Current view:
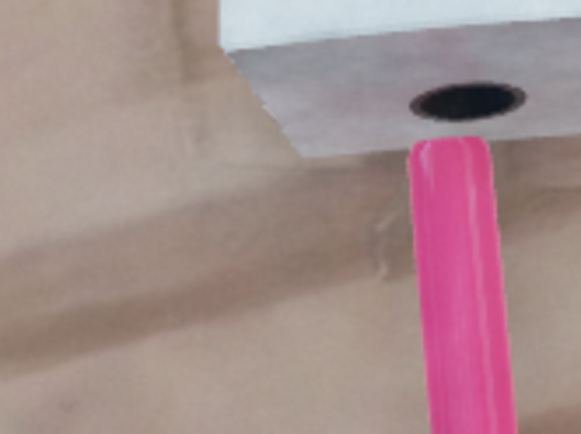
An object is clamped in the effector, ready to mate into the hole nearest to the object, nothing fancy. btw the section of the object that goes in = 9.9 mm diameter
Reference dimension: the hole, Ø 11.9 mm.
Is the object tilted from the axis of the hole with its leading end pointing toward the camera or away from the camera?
Toward
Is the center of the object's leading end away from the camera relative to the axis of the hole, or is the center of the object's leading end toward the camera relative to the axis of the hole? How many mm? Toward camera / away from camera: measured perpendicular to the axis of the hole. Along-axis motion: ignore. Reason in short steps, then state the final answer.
Leading end at (447, 140), hole at (468, 103)
Gap along the axis ≈ 6.5 mm
Pushed straight in, it lands at (443, 88)
Its miss has a component of 17.3 px toward the camera
Scale that way ≈ 2.81 px/mm
Offset = 17.3 / 2.81 = 6.2 mm
Answer: Toward, 6.2 mm
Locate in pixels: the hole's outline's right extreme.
(516, 99)
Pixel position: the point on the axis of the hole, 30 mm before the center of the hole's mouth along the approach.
(490, 346)
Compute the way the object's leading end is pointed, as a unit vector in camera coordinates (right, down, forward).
[-0.09, -1.00, -0.02]
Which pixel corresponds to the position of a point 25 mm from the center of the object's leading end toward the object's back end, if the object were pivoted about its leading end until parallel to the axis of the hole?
(466, 359)
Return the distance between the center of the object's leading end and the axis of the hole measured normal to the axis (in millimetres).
6.8 mm
